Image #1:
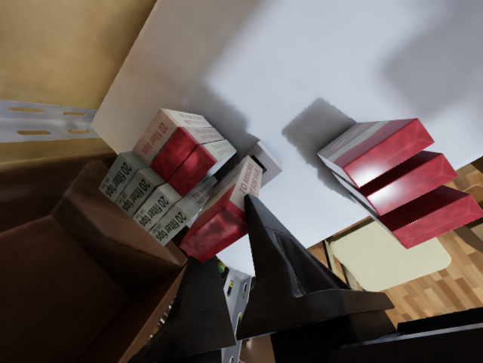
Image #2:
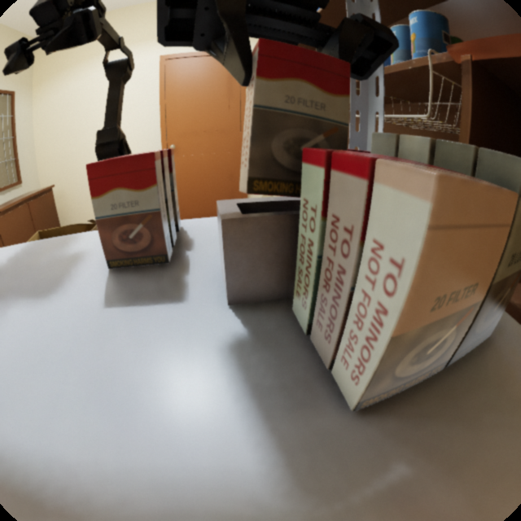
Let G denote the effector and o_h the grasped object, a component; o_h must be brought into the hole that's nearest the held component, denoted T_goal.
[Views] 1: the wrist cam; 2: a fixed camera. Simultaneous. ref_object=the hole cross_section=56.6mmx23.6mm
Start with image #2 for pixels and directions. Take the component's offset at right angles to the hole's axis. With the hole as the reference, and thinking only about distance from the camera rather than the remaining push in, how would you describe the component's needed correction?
Further from the camera
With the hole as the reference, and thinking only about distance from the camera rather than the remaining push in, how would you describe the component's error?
Closer to the camera than the target
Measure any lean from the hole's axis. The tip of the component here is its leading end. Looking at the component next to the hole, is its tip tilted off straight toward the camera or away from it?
Its tip is tilted off toward the camera.
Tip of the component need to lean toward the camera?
No
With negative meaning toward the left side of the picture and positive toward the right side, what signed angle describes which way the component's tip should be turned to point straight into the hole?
+3°
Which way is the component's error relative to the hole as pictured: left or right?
Right
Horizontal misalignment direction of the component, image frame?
right
